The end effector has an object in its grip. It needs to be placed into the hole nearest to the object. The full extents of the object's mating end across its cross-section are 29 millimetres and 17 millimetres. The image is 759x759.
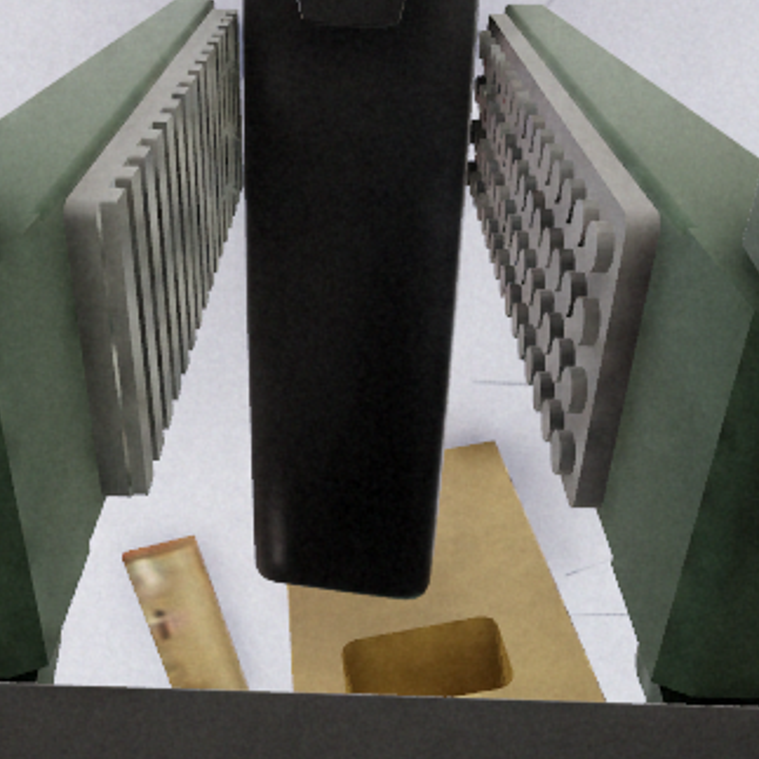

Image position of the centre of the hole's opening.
(424, 662)
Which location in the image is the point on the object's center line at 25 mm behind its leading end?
(350, 438)
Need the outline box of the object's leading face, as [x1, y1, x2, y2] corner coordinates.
[252, 519, 434, 607]
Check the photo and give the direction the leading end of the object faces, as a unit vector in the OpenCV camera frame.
[-0.01, 0.85, 0.52]
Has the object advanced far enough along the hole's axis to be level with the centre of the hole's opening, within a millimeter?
No
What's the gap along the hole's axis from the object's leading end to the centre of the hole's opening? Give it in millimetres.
25.4 mm
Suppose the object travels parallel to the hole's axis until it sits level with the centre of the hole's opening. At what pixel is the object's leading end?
(369, 666)
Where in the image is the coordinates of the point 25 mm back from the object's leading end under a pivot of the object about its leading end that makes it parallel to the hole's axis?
(319, 438)
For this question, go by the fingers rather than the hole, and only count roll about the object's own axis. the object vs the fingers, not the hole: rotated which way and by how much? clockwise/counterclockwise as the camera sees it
clockwise, 8.7°
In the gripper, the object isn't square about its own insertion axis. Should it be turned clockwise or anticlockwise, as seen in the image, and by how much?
anticlockwise, 8.7°
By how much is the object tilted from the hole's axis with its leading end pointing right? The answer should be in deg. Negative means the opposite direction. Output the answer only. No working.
-10.6
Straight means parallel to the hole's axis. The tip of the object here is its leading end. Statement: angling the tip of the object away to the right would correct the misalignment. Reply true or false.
true
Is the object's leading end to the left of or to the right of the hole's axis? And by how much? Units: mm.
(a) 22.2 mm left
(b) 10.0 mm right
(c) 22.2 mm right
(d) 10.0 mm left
d
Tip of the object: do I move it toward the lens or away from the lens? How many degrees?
Toward the lens, 2.2°
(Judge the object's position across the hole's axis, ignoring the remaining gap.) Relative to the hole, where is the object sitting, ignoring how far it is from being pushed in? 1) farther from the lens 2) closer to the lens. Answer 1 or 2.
1
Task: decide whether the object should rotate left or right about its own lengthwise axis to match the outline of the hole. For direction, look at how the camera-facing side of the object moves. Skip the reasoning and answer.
Right
